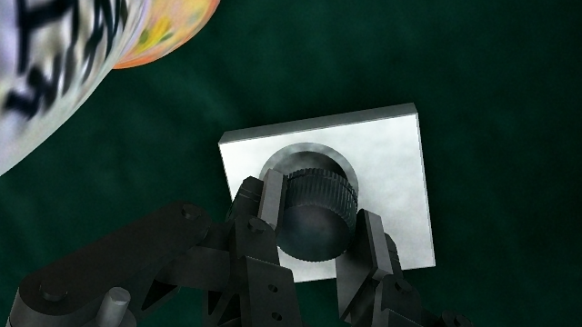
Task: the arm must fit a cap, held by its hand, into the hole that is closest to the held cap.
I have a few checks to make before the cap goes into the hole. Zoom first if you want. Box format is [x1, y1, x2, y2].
[220, 110, 390, 280]
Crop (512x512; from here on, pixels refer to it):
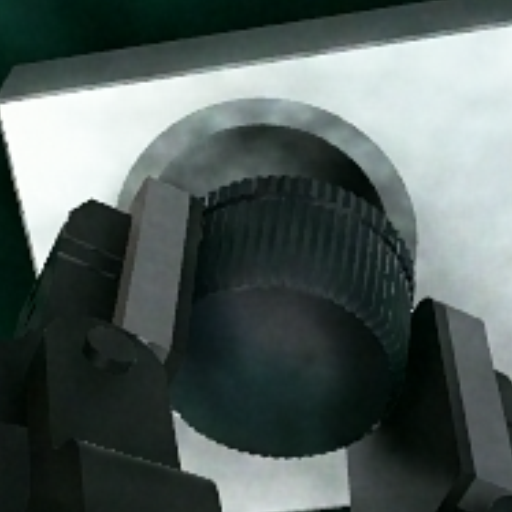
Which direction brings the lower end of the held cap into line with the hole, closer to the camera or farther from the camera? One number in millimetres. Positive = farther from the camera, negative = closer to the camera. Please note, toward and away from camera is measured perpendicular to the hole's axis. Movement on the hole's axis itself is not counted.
0.3
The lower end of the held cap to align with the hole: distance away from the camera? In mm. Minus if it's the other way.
0.3
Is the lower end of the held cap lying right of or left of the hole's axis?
right
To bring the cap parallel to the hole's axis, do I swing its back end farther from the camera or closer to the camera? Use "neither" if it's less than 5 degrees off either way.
closer
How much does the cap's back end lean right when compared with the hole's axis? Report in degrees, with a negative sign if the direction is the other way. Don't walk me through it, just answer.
-2
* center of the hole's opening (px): (264, 241)
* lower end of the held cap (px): (288, 275)
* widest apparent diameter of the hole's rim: 249 px
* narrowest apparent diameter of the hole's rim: 227 px
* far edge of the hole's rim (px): (251, 352)
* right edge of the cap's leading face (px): (414, 292)
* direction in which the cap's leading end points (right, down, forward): [0.13, -0.60, 0.79]
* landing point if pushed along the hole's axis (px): (291, 242)
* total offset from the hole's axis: 3.4 mm
